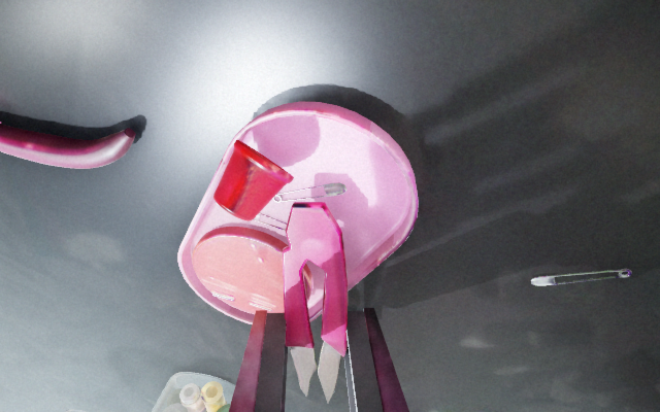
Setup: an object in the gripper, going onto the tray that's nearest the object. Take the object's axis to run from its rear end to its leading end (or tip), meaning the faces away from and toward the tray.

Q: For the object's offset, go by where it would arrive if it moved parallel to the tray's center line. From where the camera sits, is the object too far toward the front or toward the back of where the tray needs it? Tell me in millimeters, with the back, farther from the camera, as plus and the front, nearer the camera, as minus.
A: +14.1 mm
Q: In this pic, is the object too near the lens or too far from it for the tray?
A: Too far
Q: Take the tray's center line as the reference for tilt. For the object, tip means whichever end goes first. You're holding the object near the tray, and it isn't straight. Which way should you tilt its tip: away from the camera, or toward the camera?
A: toward
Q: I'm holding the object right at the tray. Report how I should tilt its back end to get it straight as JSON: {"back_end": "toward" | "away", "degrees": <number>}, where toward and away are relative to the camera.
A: {"back_end": "away", "degrees": 13}
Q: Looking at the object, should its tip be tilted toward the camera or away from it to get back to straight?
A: toward
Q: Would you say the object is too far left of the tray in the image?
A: No
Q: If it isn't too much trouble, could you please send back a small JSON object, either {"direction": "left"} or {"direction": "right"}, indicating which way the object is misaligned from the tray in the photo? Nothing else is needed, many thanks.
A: {"direction": "right"}
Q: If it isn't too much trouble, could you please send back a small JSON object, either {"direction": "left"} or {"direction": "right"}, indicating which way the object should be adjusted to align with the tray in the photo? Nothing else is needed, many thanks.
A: {"direction": "left"}
